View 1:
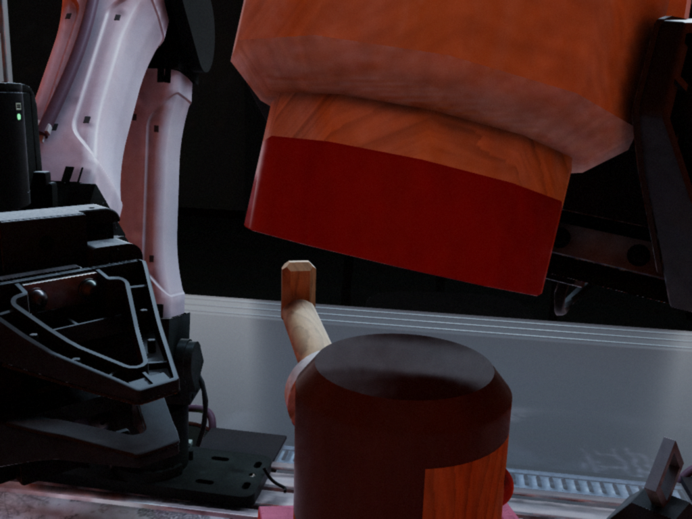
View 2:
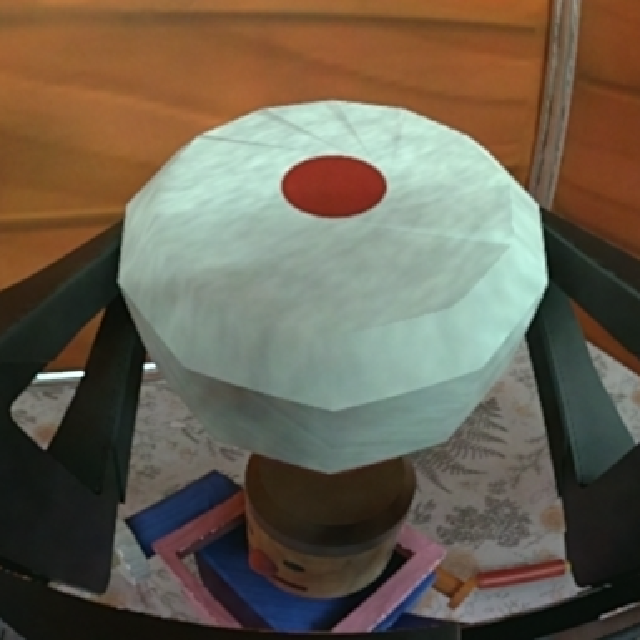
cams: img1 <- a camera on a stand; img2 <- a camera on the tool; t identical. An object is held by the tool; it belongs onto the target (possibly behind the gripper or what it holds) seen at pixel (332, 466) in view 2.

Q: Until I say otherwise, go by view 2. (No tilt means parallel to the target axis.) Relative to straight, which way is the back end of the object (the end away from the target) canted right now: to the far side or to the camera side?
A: Camera side

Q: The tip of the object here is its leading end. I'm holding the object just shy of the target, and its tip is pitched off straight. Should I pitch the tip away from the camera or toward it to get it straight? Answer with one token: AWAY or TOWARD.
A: TOWARD

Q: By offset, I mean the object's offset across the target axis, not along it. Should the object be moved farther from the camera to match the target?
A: No

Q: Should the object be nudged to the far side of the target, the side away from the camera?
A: No

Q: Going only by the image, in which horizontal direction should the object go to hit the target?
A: Rightward

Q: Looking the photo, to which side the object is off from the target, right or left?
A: Left

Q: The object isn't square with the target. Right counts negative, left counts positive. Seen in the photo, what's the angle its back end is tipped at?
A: 2°
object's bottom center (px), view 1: [391, 260]
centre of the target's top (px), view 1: [404, 363]
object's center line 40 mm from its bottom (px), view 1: [439, 52]
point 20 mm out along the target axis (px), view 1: [408, 272]
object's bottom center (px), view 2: [329, 372]
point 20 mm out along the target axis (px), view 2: [339, 420]
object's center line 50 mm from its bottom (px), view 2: [333, 228]
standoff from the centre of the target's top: 25 mm
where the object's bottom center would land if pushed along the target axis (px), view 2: [323, 433]
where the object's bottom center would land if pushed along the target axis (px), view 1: [386, 383]

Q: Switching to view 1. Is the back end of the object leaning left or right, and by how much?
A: Right, 10°

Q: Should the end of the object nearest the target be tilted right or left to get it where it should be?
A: right
